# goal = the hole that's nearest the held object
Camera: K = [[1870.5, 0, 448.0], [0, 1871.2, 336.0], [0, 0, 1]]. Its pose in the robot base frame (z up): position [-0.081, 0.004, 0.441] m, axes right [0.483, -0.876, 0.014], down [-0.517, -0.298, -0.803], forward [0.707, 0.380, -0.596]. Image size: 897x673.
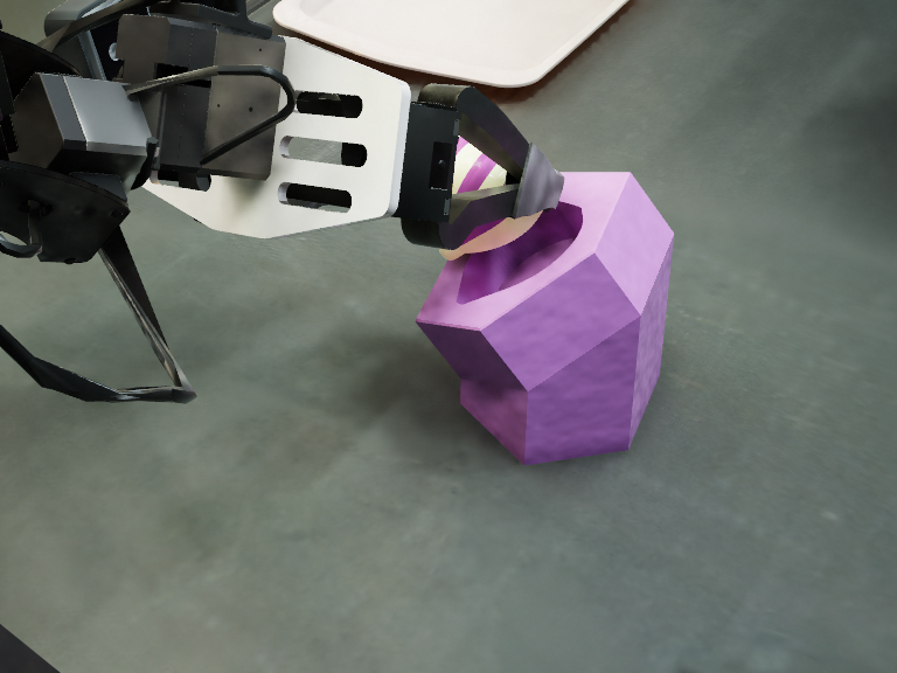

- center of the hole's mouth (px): [520, 246]
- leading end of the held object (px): [493, 200]
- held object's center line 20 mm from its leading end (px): [462, 171]
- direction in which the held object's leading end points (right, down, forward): [0.58, 0.49, 0.65]
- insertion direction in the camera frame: [0.58, 0.72, 0.38]
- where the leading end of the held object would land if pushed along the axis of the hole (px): [507, 218]
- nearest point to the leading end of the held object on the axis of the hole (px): [506, 227]

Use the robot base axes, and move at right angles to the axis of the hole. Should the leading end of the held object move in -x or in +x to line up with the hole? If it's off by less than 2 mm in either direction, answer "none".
-x

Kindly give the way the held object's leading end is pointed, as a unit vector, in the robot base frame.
[0.49, -0.41, -0.77]

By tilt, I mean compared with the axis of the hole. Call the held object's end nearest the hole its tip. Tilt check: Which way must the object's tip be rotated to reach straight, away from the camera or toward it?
The tip must be rotated 19.0° toward the camera.

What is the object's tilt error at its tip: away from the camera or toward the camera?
The tip is off by 19.0° away from the camera.

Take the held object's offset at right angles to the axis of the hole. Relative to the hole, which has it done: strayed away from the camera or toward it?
away

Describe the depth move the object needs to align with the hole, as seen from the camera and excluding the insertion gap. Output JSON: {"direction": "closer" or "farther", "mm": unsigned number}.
{"direction": "closer", "mm": 30}

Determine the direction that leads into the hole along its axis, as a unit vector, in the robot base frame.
[0.18, -0.57, -0.80]

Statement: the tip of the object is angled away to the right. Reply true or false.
true

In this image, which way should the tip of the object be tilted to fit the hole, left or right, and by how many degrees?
Left, 7.6 degrees
